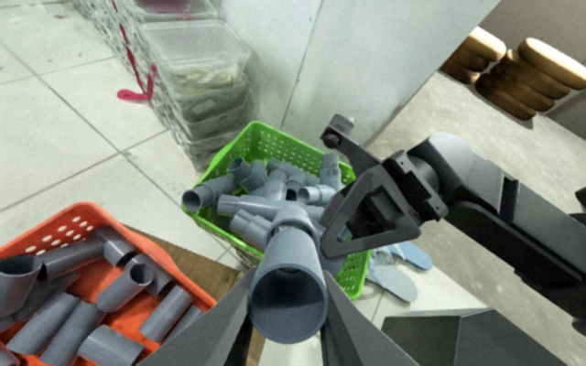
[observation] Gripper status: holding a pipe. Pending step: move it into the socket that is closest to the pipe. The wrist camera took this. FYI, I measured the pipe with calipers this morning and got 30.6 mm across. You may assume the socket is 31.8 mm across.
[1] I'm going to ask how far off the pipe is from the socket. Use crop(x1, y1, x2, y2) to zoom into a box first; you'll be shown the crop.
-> crop(220, 190, 340, 310)
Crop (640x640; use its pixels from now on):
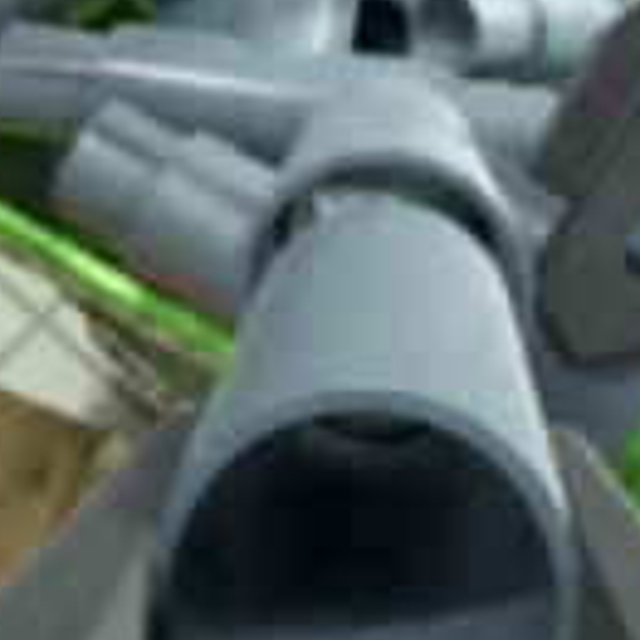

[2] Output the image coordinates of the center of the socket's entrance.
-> (382, 299)

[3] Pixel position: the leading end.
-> (382, 330)

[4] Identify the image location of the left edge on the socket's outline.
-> (249, 295)

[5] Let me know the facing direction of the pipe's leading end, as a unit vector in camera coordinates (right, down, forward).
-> [0.02, -0.01, 1.00]

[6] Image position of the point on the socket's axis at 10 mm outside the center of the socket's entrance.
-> (381, 324)

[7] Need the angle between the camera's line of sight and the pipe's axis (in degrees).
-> 19 degrees

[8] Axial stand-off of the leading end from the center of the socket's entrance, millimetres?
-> 7 mm

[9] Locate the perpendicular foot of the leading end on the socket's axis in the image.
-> (381, 317)

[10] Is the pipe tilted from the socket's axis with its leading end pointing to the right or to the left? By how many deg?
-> right, 1 degree

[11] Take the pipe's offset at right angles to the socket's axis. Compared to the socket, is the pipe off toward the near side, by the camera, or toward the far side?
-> Toward the far side, 2 mm.

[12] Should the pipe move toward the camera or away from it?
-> toward
